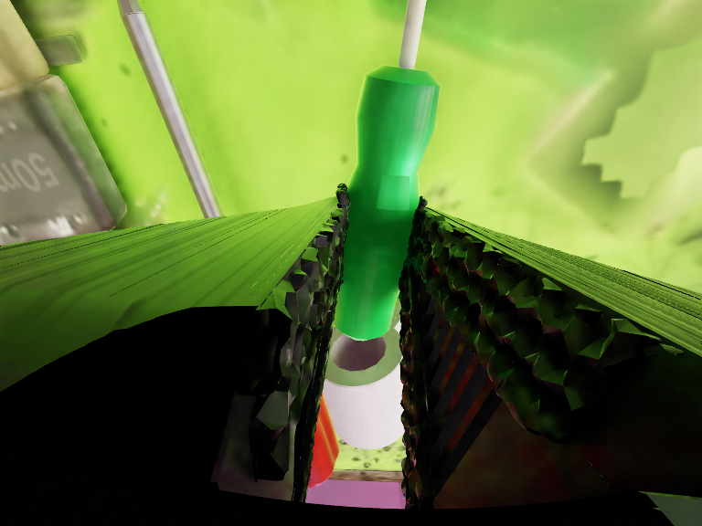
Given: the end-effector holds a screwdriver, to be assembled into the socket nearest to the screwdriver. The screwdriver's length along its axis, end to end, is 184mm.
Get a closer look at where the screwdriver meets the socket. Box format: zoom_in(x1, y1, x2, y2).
zoom_in(160, 90, 570, 500)
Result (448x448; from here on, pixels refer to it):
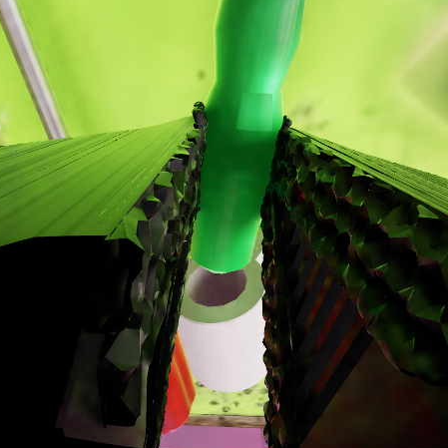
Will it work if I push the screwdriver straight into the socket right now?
Not yet. Swing the screwdriver's tail end 15° left and 4° away from the camera, pivoting on its leading end. Move the screwdriver 0.0018 m left and 0.0070 m away from the camera. Then slide it straight in.
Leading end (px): (217, 259)
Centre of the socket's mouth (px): (216, 282)
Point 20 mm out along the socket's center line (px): (206, 233)
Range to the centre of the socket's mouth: 12.4 cm
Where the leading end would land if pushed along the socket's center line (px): (225, 297)
